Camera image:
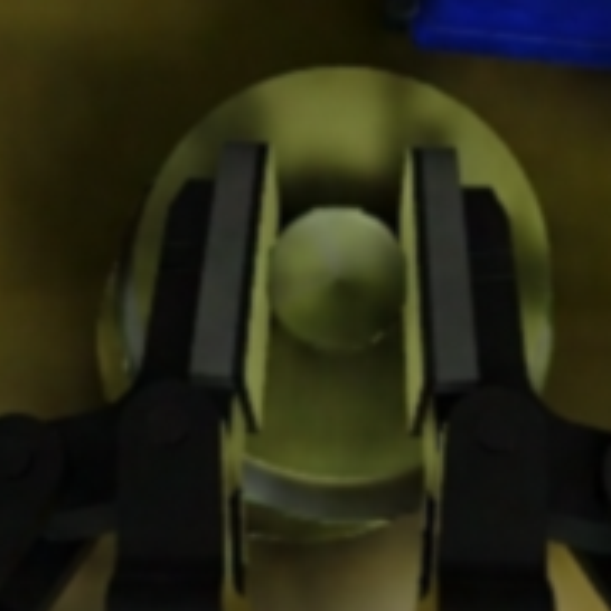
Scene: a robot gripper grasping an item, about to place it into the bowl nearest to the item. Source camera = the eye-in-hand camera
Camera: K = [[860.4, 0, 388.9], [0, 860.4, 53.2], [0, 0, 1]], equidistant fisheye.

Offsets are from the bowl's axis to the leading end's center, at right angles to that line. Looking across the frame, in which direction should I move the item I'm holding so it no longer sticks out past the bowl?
To the right.

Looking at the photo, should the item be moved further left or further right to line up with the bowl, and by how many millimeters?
Further right, 3.5 mm
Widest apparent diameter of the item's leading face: 415 px
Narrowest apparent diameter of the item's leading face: 408 px
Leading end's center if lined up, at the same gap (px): (360,267)
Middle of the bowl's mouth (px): (340,295)
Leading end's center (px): (341,273)
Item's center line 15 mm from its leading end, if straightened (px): (359,245)
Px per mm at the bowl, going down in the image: 4.8
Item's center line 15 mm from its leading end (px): (339,276)
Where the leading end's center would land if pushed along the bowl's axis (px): (322,301)
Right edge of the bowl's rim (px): (537,307)
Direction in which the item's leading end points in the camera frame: [-0.03, 0.23, 0.97]

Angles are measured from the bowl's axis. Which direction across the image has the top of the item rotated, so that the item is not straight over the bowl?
Left

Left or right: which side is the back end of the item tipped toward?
Left

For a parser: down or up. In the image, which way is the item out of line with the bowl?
down

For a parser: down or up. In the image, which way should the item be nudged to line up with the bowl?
up
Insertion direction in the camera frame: [-0.25, 0.53, 0.81]

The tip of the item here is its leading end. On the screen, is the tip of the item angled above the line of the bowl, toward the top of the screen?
Yes

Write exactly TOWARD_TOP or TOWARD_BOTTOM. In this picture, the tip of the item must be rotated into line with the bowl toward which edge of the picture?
TOWARD_BOTTOM
